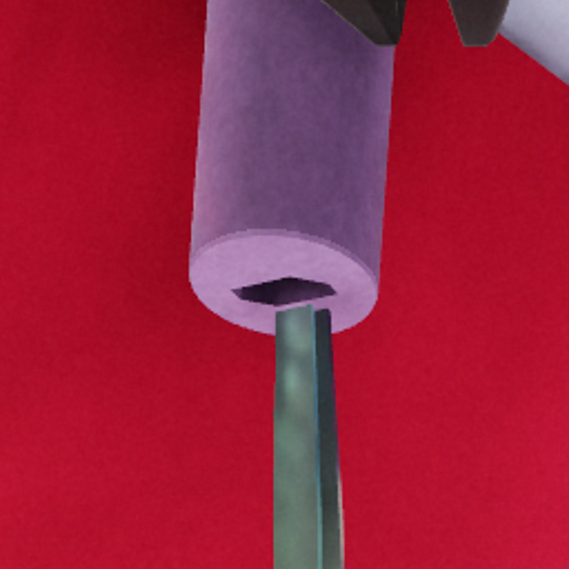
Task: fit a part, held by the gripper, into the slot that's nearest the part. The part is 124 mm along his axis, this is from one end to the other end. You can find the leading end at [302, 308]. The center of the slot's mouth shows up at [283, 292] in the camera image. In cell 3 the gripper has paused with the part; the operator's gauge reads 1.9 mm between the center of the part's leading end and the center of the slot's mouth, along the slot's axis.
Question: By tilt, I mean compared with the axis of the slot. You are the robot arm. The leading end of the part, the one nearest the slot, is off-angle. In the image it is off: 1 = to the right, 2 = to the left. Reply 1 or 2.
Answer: 2
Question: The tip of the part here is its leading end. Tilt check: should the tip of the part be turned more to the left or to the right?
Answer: right
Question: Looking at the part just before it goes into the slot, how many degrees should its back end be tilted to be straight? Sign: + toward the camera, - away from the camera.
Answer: +6°
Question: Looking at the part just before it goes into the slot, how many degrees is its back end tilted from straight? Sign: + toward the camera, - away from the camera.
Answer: -6°
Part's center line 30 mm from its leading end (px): [308, 556]
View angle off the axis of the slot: 62°
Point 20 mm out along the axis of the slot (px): [272, 453]
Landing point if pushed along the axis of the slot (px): [303, 293]
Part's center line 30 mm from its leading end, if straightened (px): [285, 552]
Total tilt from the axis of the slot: 8°
